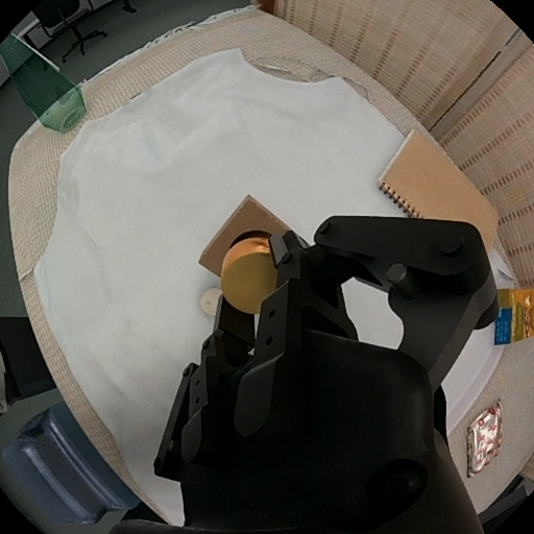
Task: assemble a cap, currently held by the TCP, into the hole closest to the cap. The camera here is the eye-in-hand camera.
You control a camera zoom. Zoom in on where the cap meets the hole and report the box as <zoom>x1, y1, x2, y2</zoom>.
<zoom>190, 190, 320, 320</zoom>
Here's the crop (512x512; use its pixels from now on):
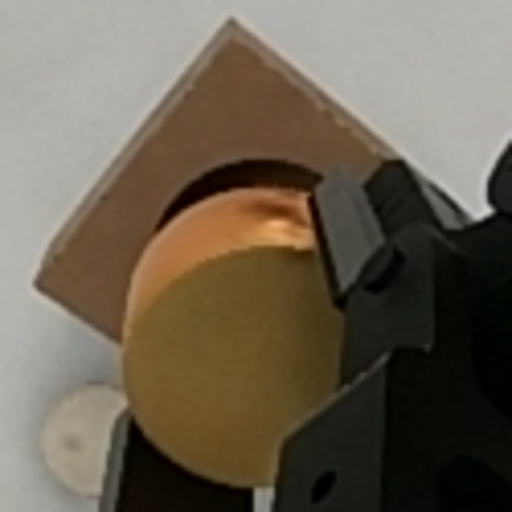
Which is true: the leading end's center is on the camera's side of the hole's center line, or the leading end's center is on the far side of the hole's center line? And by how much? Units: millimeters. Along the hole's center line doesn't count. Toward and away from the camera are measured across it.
7.3 mm to the camera's side
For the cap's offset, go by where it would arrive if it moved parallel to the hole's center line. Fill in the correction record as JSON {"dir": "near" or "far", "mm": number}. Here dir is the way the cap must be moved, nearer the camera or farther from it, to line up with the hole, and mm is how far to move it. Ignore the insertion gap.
{"dir": "far", "mm": 7.3}
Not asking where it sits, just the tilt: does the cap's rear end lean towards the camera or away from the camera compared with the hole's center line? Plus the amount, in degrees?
0°
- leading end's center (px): (262, 313)
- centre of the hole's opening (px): (260, 263)
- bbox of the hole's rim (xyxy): [150, 159, 368, 358]
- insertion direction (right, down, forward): [-0.09, -0.44, 0.89]
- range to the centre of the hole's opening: 17.8 cm
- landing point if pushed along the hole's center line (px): (252, 228)
